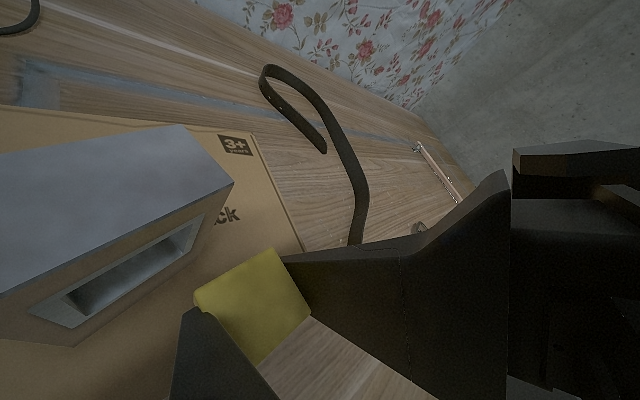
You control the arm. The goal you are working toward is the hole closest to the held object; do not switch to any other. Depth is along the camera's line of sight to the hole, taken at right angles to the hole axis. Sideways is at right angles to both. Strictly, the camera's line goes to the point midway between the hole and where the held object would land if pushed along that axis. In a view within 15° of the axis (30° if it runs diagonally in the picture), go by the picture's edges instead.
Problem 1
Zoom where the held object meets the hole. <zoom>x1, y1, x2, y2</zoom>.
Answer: <zoom>20, 30, 390, 400</zoom>
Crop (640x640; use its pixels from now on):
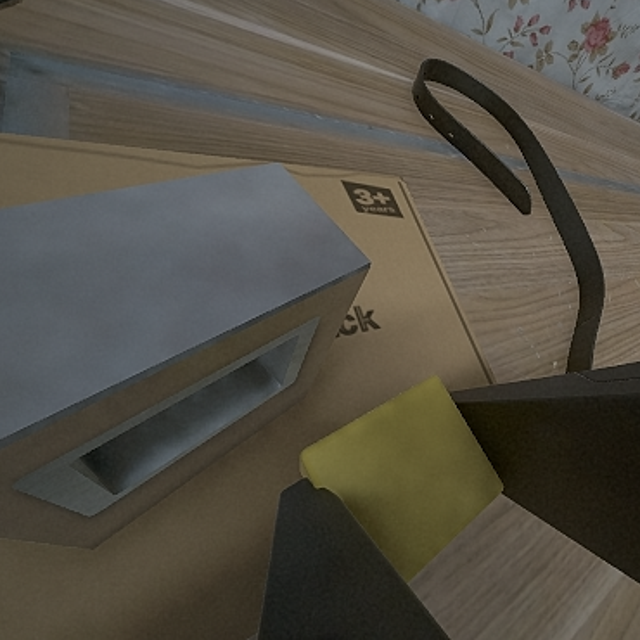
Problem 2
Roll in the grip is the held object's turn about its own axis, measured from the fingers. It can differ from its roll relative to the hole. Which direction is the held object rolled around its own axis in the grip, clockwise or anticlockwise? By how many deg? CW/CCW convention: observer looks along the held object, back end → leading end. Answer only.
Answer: Anticlockwise, 8°
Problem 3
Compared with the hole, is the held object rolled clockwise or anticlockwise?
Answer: Anticlockwise
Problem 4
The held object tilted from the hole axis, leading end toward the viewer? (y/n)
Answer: No
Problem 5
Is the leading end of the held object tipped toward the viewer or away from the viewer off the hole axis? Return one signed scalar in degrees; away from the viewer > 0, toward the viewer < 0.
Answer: +3
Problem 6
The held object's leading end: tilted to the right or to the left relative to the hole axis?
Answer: Right
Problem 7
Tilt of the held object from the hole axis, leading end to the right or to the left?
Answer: Right
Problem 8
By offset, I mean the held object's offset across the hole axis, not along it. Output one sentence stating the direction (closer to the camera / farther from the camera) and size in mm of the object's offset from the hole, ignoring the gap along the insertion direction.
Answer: The object is 4.0 mm farther from the camera.
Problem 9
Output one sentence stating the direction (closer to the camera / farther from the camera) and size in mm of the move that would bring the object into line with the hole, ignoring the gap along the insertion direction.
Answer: Move it 4.0 mm closer to the camera.
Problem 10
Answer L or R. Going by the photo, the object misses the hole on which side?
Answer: R
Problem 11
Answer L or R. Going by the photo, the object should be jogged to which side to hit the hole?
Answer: L
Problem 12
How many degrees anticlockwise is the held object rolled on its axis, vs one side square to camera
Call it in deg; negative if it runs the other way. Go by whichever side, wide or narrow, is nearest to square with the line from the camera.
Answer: -11
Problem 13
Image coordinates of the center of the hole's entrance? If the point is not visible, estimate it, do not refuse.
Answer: (209, 412)
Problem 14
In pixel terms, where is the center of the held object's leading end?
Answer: (366, 420)
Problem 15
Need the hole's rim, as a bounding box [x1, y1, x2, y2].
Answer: [66, 333, 300, 496]
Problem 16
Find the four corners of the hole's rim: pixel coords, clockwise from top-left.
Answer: (66, 464), (300, 333), (281, 386), (115, 496)
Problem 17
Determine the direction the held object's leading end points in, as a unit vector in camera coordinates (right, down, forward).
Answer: [-0.55, -0.82, 0.16]
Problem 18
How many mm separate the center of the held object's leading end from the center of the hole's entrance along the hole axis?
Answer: 18.3 mm
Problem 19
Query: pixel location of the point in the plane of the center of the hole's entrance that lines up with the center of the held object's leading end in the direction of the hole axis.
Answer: (304, 354)
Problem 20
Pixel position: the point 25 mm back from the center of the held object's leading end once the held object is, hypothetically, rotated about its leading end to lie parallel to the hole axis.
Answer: (450, 511)
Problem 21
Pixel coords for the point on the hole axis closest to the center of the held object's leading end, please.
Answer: (285, 493)
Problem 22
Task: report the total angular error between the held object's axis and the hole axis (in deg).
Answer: 13°
